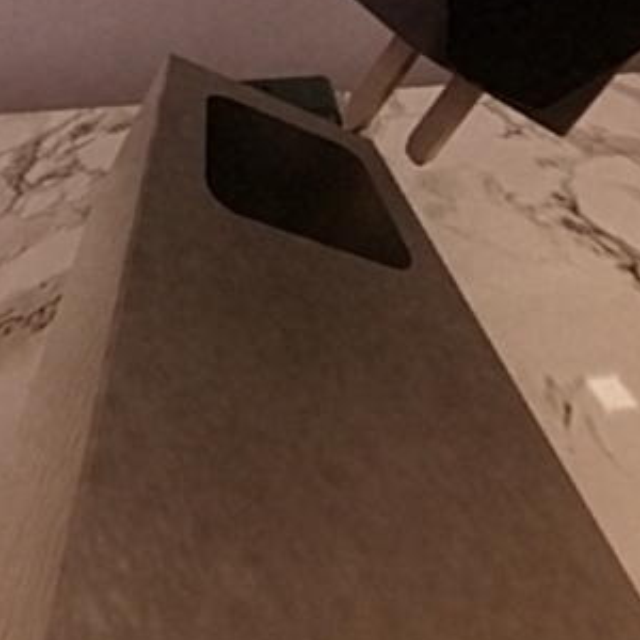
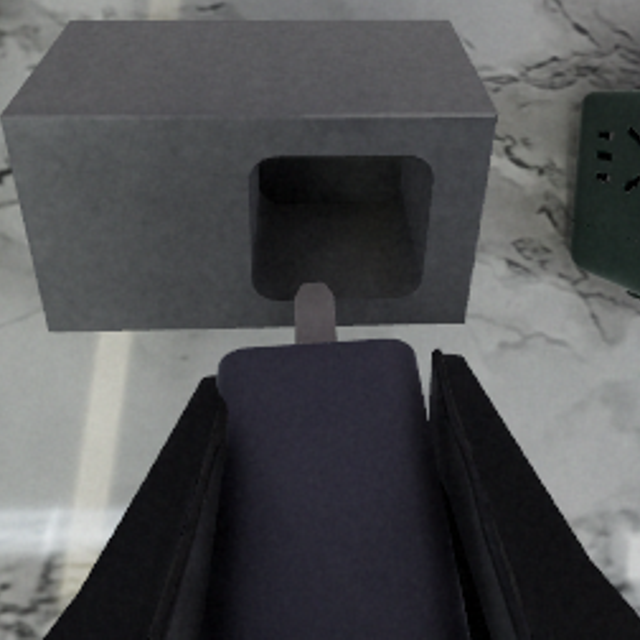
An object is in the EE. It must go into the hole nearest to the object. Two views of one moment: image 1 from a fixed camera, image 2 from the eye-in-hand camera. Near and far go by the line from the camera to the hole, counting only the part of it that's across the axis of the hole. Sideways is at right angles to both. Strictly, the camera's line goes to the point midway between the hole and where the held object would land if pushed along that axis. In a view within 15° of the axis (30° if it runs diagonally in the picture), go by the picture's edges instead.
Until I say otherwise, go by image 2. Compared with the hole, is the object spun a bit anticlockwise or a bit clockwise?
anticlockwise
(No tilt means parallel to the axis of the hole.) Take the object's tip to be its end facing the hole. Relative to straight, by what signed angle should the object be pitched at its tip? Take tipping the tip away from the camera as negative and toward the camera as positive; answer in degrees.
-4°
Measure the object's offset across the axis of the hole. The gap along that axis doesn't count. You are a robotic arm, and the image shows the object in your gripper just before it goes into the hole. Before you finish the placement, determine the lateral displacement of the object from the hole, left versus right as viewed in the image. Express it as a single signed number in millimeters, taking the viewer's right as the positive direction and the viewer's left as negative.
-5.2 mm
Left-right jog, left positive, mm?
-5.2 mm
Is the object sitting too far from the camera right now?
Yes
